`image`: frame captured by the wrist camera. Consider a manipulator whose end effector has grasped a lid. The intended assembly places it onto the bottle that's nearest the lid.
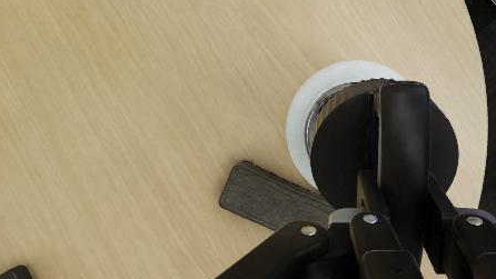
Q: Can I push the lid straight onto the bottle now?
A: No. Swing the lid's back end 5° left and 18° toward the top of the picture, pivoting on its leading end. Move the lid 10.6 mm left and 1.1 mm toward the top of the picture. Then push it straight on.
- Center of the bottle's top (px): x=356, y=136
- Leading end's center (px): x=377, y=141
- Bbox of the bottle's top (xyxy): [304, 84, 409, 188]
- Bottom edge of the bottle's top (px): x=356, y=189
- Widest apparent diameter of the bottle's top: 105 px
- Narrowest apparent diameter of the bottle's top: 103 px
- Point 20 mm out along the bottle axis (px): x=356, y=140
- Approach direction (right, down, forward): [0.10, 0.03, 0.99]
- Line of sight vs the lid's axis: 25°
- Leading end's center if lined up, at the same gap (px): x=356, y=139
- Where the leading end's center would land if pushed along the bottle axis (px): x=376, y=138
